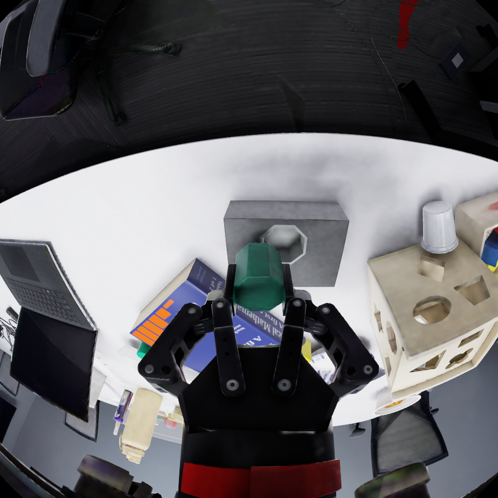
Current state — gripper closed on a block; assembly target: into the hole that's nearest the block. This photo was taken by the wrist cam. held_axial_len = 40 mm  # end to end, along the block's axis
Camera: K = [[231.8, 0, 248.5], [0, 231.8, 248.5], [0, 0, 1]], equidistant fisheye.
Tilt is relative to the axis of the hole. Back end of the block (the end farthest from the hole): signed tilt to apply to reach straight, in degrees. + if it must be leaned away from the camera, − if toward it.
-2°

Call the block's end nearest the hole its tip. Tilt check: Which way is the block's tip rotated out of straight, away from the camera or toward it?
The tip is rotated 2° toward the camera.

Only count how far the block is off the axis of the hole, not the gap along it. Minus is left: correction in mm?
22.1 mm

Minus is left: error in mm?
-22.1 mm

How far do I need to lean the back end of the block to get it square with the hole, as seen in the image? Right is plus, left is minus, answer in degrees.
-3°

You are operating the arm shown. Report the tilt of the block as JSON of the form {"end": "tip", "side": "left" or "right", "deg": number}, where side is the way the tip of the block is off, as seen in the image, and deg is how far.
{"end": "tip", "side": "left", "deg": 3}
